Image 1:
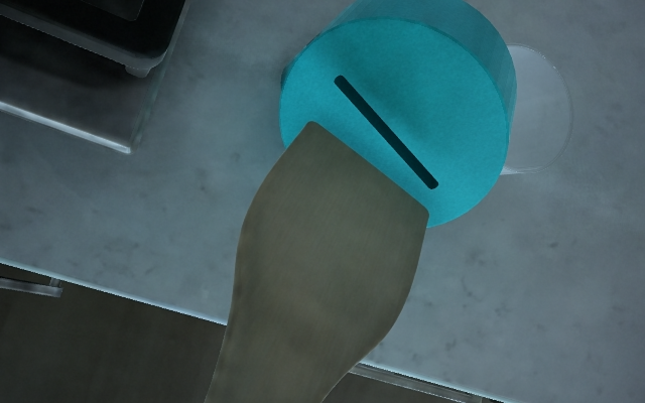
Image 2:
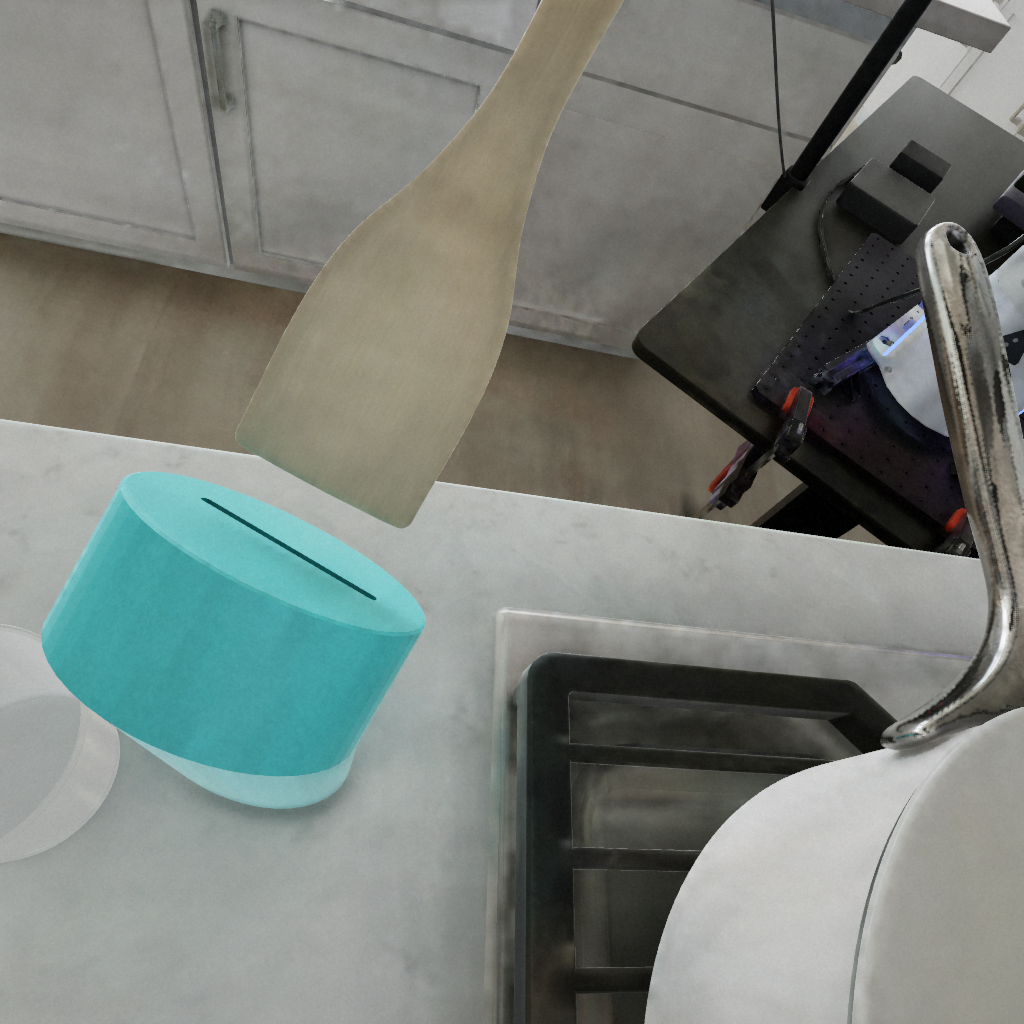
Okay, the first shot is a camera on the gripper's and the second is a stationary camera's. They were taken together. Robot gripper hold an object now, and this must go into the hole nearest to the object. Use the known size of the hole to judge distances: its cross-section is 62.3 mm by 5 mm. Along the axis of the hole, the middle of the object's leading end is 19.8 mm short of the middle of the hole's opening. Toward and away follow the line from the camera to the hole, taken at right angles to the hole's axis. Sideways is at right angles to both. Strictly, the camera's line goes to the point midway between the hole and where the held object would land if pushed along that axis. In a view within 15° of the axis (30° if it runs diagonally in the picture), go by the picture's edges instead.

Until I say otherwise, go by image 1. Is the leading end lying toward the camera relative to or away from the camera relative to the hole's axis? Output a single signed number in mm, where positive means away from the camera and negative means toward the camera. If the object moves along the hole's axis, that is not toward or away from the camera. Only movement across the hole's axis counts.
5
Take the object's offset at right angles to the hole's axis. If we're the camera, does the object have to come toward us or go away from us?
toward us
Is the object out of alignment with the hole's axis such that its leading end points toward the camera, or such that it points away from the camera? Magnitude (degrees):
0 degrees
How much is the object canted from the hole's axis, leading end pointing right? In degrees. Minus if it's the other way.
-1
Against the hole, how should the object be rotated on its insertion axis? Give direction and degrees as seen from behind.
Clockwise 10°
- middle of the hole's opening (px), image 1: x=387, y=133
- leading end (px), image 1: x=371, y=166
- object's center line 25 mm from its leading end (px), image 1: x=354, y=200
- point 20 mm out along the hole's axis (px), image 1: x=375, y=156
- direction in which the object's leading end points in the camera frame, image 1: [0.30, -0.54, 0.79]
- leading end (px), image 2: x=319, y=489
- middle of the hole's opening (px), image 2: x=288, y=548
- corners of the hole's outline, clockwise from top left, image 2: x=198, y=497, x=206, y=497, x=378, y=598, x=374, y=601
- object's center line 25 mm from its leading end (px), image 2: x=357, y=419
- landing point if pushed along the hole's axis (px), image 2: x=288, y=544
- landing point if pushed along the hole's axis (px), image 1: x=383, y=143
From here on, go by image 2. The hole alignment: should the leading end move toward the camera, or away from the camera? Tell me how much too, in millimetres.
toward, 5 mm
